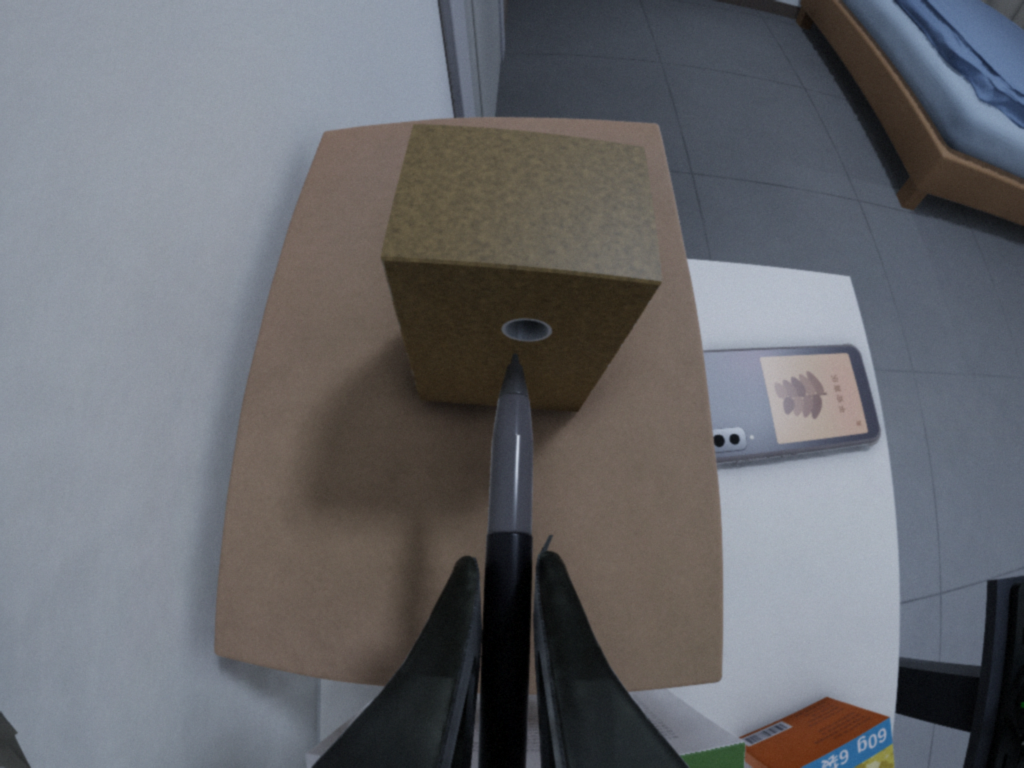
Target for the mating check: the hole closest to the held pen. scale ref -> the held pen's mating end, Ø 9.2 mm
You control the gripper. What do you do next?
Swing the held pen's tail end 4 degrees farther from the camera, pivoting on its leading end. Shift the held pen 2.5 mm right and 4.0 mm closer to the camera. Then slide it straight in.
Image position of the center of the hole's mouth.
[526, 330]
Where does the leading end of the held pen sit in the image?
[515, 353]
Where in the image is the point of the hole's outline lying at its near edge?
[527, 320]
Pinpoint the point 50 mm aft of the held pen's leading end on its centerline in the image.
[508, 567]
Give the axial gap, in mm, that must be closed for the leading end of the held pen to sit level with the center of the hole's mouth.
4.3 mm
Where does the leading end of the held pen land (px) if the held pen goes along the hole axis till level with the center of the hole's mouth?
[516, 337]
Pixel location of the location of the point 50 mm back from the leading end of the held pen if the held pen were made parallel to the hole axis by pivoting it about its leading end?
[503, 568]
